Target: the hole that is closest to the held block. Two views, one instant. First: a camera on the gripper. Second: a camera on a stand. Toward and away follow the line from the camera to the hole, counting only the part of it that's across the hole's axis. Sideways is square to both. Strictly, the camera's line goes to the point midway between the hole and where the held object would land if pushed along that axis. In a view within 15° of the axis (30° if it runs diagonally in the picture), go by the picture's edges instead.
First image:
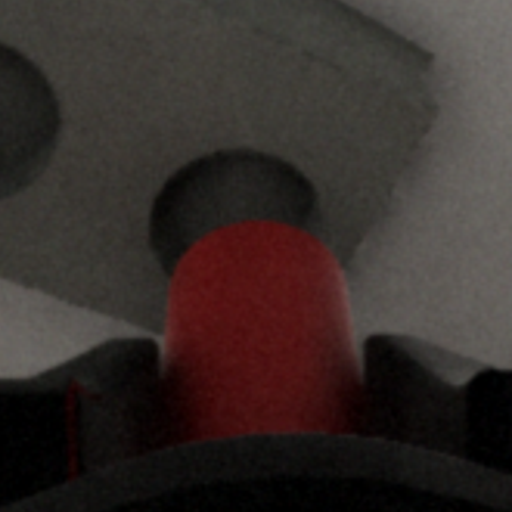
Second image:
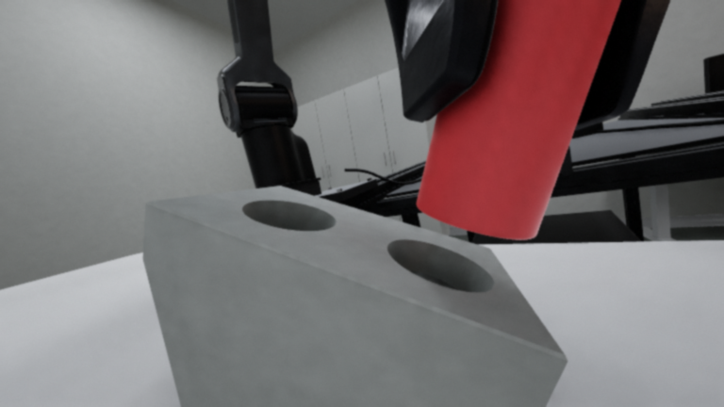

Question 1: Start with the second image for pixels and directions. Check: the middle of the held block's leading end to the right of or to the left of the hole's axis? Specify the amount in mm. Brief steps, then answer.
Leading end at (470, 218), hole at (438, 261)
Gap along the axis ≈ 14.5 mm
Pushed straight in, it lands at (453, 269)
Its miss has a component of 17.1 px to the right
Scale that way ≈ 3.97 px/mm
Offset = 17.1 / 3.97 = 4.3 mm
So: right, 4.3 mm

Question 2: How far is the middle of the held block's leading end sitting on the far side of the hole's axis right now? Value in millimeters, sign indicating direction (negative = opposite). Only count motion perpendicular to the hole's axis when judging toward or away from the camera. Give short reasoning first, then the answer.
The second image: leading end at (470, 218), hole at (438, 261)
The first image: leading end at (258, 295), hole at (236, 227)
Let g be the gap along the axis, d the offset away from the second image's camera, and s the offset to the right in the second image
s ≈ 4.3 mm
In the second image it looks 13.0 mm out along the axis: 0.94 g + 0.33 d - 0.01 s = 13.0
In the first image it looks 10.9 mm out along the axis: 0.5 g - 0.65 d + 0.57 s = 10.9
Solving: g = 14.5 mm, d = -1.8 mm
So: -1.8

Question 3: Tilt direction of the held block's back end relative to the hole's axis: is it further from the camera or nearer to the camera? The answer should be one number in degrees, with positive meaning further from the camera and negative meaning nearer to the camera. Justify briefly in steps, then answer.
If it were straight, the held block would be seen about 82° from end-on
It's seen about 79° from end-on
Its back end leans 82 - 79 = 3° nearer to the camera, so its leading end points further from the camera
So: -3
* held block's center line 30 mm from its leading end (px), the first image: (262, 423)
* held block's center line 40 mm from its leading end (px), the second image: (521, 42)
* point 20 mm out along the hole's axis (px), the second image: (460, 192)
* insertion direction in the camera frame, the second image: [-0.23, 0.95, 0.21]
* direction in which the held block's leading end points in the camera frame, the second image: [-0.17, 0.96, 0.24]
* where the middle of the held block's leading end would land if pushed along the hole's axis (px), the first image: (250, 248)

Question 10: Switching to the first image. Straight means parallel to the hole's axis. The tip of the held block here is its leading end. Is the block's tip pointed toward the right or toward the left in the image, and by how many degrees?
Toward the right, 4°

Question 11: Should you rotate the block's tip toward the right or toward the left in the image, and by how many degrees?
Toward the left, 4°

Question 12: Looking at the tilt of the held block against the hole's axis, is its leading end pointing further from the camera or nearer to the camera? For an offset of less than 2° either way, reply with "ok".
ok
